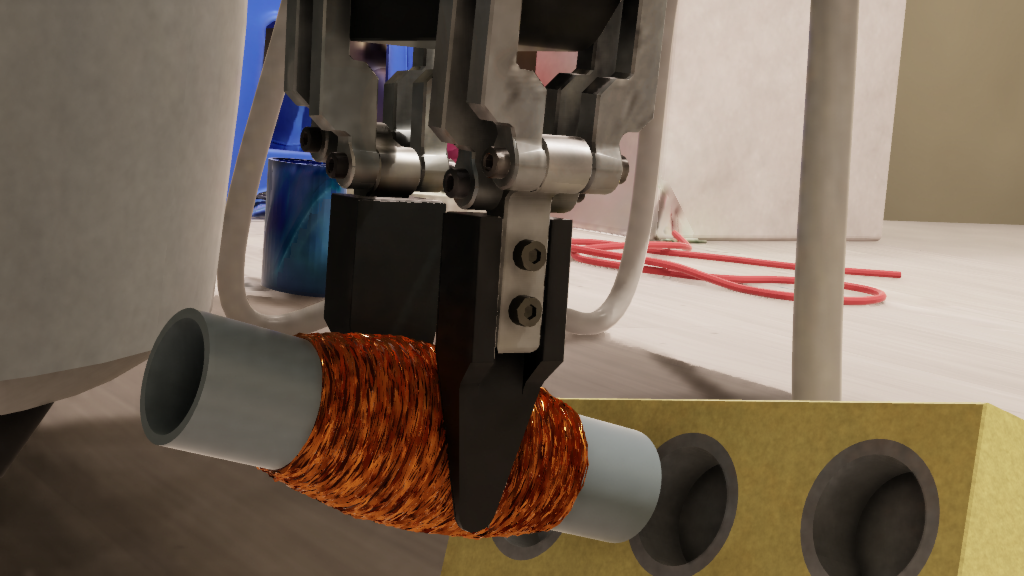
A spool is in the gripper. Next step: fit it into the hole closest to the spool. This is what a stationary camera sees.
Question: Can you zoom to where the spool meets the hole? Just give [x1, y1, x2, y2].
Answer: [210, 36, 750, 576]
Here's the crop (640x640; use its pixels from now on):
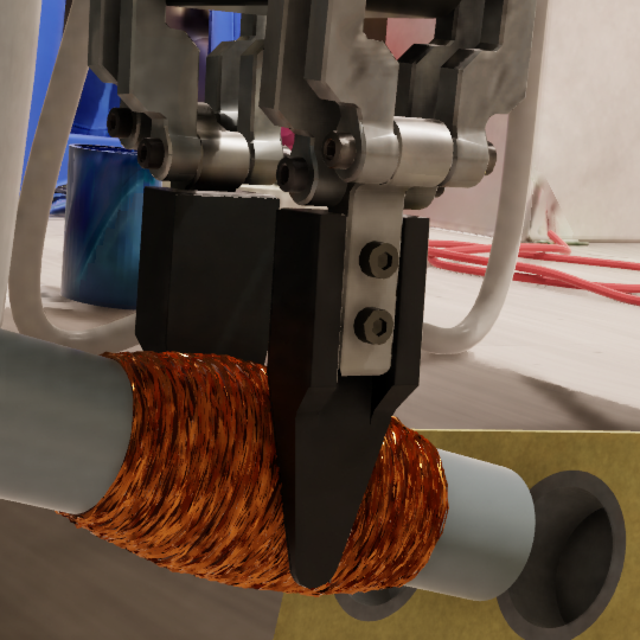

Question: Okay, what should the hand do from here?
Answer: Tilt the spool's tail end 3.7° toward the top of the picture, pivoting on its leading end. Then slide it straight in.

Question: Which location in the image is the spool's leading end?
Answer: (487, 533)

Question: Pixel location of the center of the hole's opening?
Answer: (557, 556)

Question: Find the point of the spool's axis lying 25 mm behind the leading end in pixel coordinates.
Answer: (382, 507)

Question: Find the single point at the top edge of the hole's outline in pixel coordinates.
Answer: (580, 487)

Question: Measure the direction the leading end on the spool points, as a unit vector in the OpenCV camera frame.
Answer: [0.77, 0.25, 0.58]

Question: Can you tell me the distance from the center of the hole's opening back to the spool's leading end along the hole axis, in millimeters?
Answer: 18 mm

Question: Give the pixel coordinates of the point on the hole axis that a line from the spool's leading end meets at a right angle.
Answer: (489, 533)

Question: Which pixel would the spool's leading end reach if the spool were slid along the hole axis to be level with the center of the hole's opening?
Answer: (555, 556)
